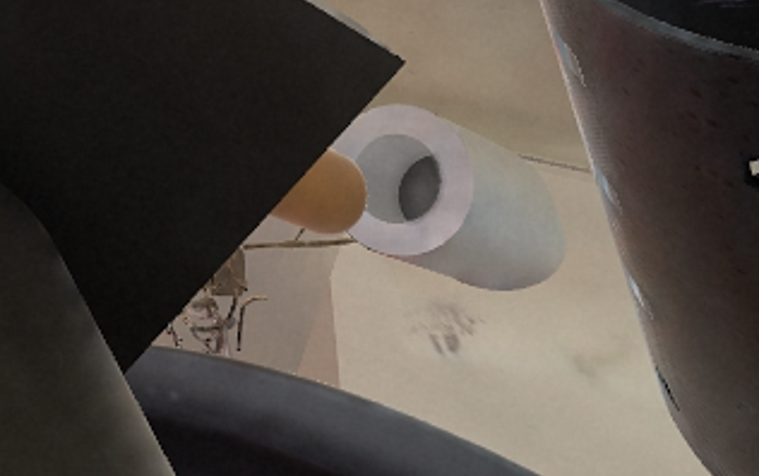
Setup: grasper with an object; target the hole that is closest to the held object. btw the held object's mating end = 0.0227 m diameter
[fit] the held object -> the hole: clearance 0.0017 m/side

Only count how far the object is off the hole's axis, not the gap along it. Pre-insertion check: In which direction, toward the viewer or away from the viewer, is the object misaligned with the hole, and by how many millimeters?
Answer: Toward the viewer, 5 mm
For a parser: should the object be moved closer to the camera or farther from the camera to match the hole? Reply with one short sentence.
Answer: It should be moved farther from the camera.
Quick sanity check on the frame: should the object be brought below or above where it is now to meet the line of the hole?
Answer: Above
